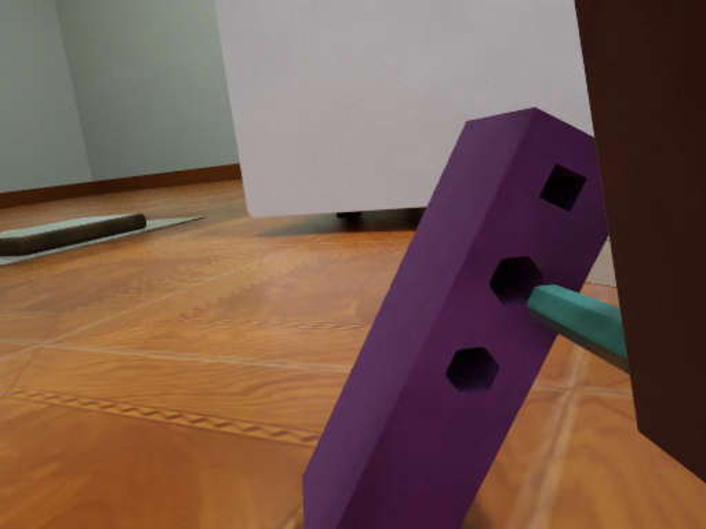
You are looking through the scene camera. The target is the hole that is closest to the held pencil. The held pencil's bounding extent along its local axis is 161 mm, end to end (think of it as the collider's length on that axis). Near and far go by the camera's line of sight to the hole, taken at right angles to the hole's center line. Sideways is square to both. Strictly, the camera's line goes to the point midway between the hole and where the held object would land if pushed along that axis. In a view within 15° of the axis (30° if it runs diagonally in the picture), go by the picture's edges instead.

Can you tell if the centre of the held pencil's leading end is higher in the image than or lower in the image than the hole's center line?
Lower
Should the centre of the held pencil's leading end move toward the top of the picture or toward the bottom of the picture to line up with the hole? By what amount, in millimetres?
1.0 mm up
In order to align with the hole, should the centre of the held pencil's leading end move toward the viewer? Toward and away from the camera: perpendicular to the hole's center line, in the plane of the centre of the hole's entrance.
Yes
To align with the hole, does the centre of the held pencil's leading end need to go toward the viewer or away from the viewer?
Toward
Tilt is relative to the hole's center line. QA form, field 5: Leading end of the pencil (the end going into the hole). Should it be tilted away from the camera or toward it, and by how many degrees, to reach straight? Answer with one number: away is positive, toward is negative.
-7°
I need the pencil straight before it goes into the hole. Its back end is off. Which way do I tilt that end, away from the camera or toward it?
Away from the camera.
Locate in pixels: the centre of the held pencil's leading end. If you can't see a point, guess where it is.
[545, 302]
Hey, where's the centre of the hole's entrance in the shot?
[516, 281]
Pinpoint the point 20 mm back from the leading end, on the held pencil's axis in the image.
[584, 320]
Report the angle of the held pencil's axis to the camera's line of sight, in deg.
22
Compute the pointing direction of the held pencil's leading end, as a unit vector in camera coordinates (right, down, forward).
[-0.01, -0.10, 1.00]
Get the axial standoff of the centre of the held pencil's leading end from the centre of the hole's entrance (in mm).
11.7
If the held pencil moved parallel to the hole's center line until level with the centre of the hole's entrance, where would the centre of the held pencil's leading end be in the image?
[524, 290]
